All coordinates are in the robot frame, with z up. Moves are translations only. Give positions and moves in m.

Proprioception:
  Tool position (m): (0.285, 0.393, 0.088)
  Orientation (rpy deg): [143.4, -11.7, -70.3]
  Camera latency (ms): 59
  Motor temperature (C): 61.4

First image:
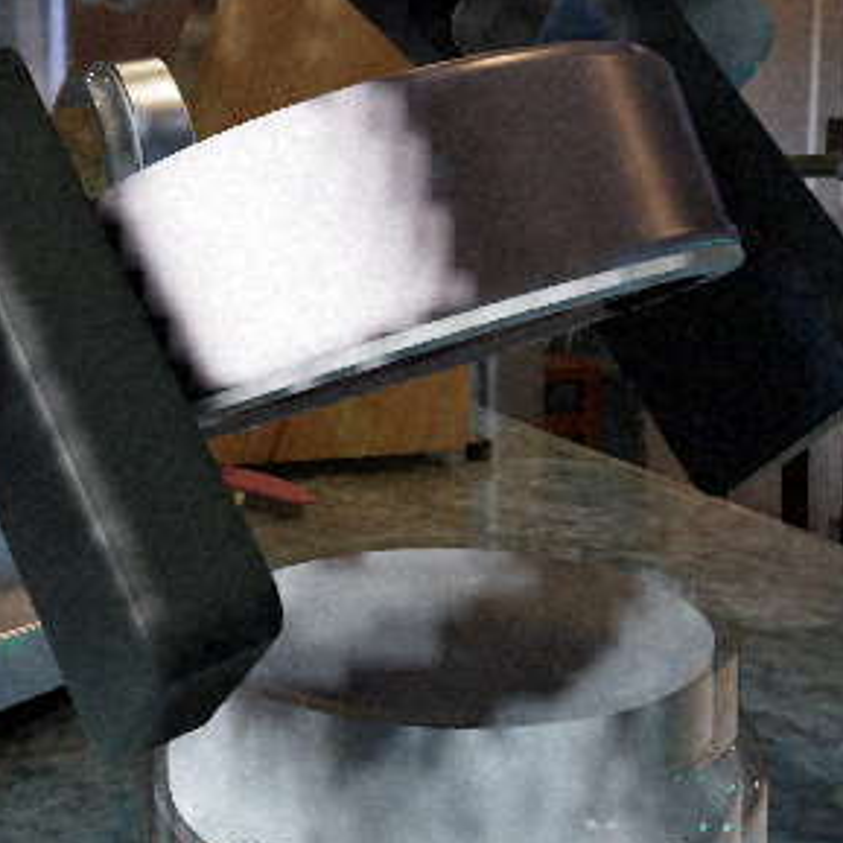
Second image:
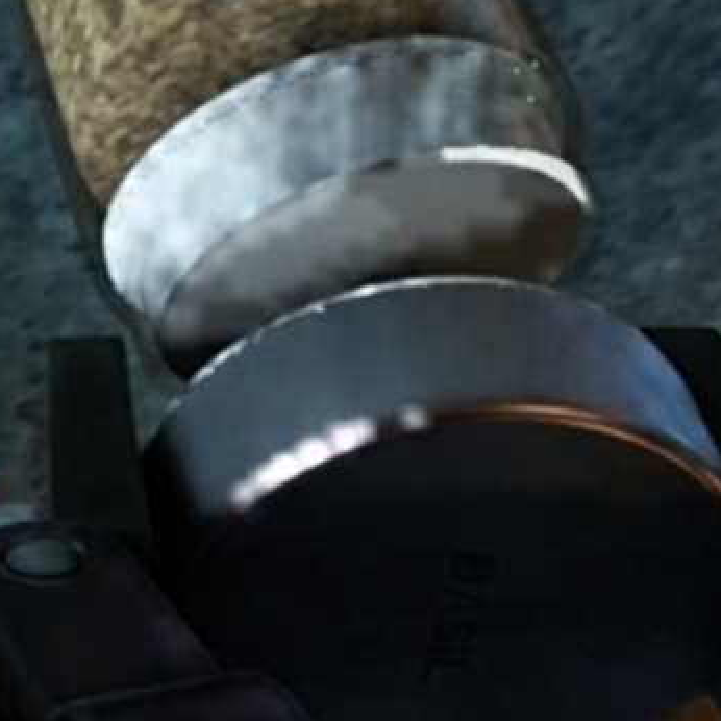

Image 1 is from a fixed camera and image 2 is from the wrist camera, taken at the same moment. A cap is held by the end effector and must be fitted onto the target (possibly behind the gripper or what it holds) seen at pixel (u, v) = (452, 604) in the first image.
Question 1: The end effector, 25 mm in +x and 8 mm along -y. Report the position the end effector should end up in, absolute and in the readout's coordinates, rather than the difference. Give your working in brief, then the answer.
Now at (0.285, 0.393, 0.088)
Move by (0.025, -0.008, 0.000)
x: 0.285 + 0.025 = 0.310
y: 0.393 - 0.008 = 0.385
z: 0.088 + 0.000 = 0.088
Answer: (0.310, 0.385, 0.088)
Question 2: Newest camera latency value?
59 ms
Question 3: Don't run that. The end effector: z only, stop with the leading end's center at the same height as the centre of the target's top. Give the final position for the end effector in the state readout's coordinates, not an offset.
(0.285, 0.393, 0.071)
